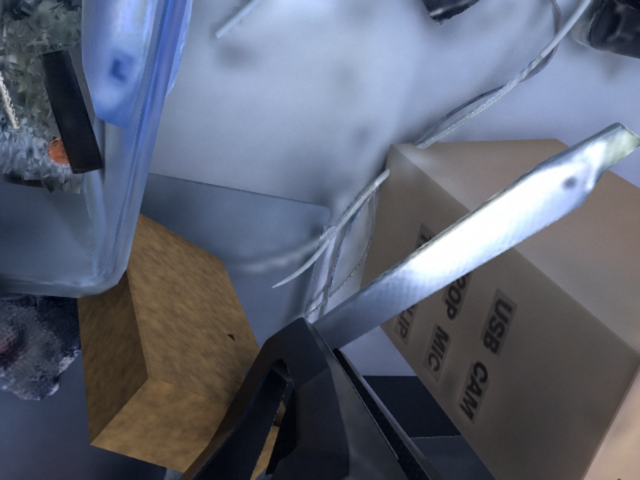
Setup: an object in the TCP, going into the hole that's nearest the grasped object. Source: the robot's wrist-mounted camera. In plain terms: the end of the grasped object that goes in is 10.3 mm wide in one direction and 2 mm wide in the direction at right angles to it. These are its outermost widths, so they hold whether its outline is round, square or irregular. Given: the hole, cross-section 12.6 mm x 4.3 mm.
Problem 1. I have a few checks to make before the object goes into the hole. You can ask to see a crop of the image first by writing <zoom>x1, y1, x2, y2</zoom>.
<zoom>210, 280, 390, 460</zoom>
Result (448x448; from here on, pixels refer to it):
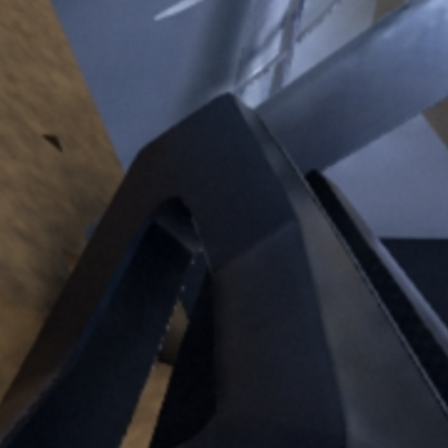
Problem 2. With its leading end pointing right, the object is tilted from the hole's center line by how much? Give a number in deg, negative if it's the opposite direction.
-13
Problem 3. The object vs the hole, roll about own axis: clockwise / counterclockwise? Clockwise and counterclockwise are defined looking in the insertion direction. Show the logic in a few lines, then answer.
Across its leading end, its midline runs from (81, 232) to (136, 277)
Matched to the hole, that would run from (81, 240) to (136, 270)
So it's rolled about 13° clockwise
Final answer: clockwise
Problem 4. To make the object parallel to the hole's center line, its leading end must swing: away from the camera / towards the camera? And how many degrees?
towards, 8 deg
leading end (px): (109, 255)
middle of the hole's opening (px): (106, 278)
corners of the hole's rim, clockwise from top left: (60, 246), (140, 282), (151, 308), (69, 273)
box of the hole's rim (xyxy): [60, 246, 151, 308]
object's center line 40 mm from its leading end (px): (389, 77)
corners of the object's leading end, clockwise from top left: (81, 226), (137, 271), (136, 284), (80, 239)
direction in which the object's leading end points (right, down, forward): [-0.78, 0.54, 0.32]
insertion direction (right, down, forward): [-0.66, 0.73, 0.18]
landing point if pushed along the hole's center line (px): (102, 262)
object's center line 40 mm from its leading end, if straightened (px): (343, 3)
